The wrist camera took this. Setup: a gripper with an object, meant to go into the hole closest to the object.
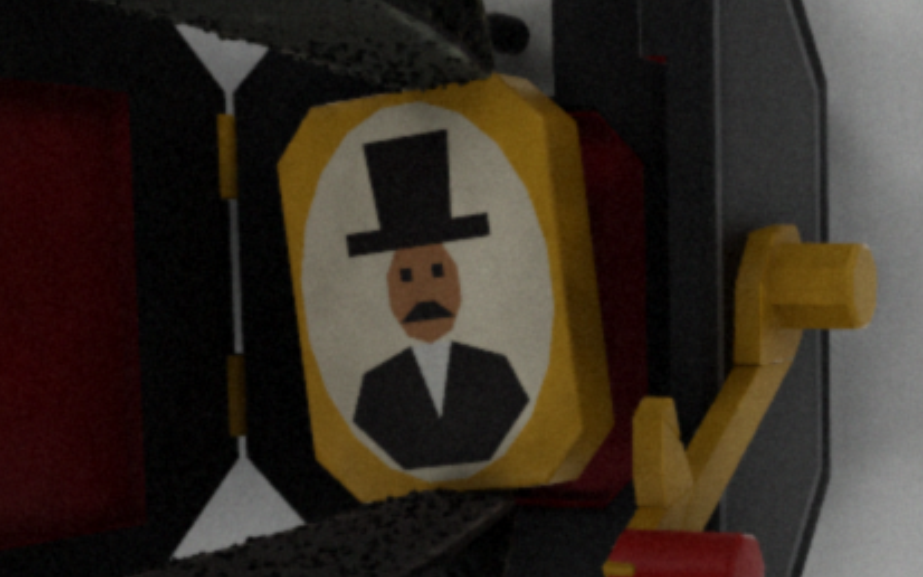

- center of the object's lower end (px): (463, 293)
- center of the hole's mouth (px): (498, 310)
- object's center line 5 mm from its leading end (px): (435, 293)
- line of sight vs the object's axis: 37°
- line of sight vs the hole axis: 32°
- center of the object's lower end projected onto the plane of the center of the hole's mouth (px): (500, 291)
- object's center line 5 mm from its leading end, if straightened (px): (438, 293)
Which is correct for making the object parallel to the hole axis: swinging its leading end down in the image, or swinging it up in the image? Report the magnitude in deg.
up, 1°
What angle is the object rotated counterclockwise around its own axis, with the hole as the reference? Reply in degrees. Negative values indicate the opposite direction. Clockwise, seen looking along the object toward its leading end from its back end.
8
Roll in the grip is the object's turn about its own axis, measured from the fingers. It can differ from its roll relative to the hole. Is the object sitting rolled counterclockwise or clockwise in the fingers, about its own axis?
counterclockwise
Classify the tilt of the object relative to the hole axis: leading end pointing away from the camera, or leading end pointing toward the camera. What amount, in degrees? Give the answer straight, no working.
toward, 4°
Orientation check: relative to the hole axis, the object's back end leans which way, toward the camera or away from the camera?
away
